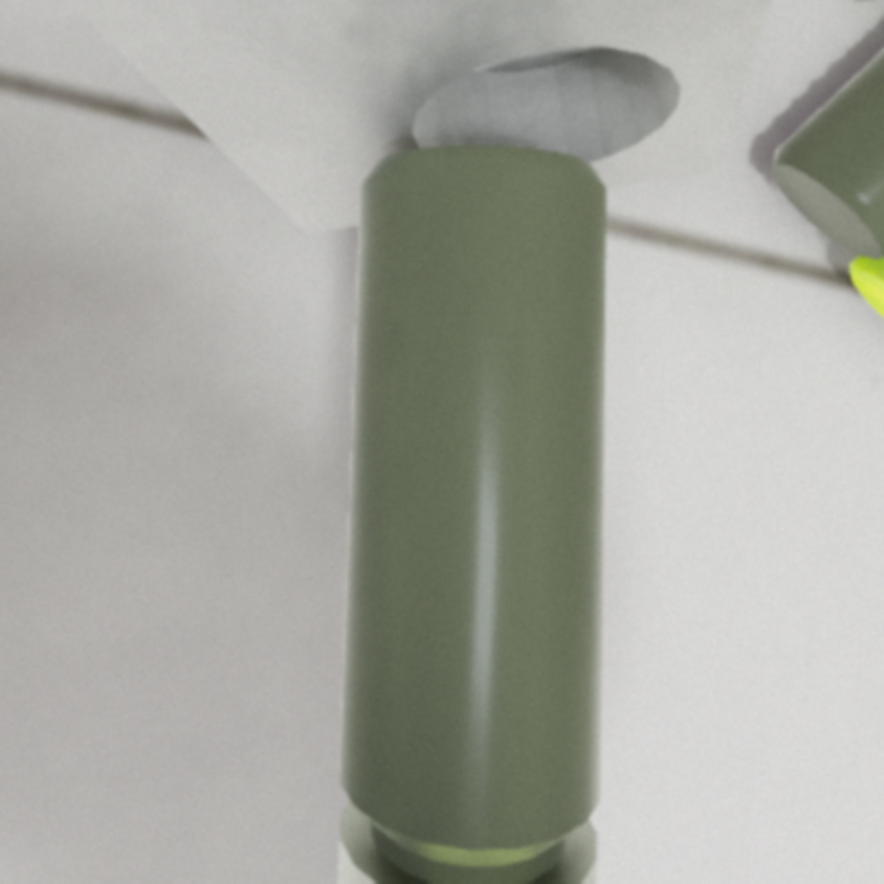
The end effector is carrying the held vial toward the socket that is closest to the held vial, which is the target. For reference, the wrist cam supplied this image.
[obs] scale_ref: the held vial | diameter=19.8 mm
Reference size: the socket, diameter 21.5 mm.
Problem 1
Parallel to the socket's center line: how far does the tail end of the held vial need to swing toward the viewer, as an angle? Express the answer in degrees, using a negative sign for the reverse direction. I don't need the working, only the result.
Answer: 13

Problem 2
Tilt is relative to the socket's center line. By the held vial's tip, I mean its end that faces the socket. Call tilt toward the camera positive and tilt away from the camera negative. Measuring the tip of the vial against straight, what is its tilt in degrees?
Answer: +13°

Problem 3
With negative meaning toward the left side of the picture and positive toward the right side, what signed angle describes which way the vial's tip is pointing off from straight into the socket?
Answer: +8°

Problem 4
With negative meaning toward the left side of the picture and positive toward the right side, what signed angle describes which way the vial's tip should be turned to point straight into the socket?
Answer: -8°
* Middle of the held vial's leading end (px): (482, 168)
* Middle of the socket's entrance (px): (544, 120)
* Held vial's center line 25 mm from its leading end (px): (475, 480)
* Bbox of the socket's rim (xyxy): [412, 47, 680, 174]
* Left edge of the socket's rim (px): (413, 139)
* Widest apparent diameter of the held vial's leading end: 238 px
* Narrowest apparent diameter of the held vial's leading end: 46 px
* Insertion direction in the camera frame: [-0.08, -0.94, 0.32]
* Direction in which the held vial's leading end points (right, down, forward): [0.03, -1.00, 0.09]
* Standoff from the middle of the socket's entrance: 4 mm
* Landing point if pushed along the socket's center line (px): (478, 129)
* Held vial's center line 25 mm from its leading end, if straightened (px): (518, 484)
